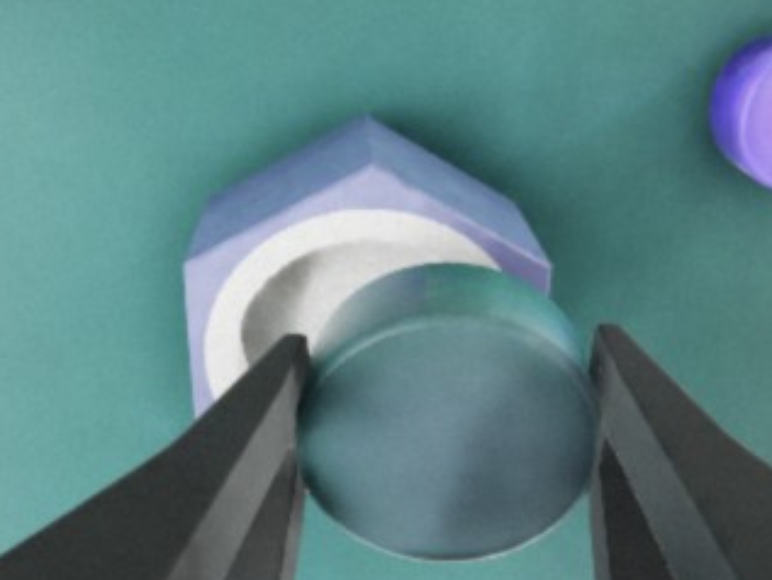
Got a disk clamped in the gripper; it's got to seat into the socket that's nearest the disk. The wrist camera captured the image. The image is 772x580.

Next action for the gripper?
Swing the disk's rear end 7 degrees right, pivoting on its leading end. Shift the disk 10.6 mm left and 0.6 mm away from the camera. Then push it straight in.
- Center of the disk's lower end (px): x=447, y=388
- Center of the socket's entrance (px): x=367, y=361
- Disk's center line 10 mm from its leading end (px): x=447, y=429
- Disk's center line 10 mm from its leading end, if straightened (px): x=457, y=429
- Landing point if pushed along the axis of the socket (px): x=437, y=347
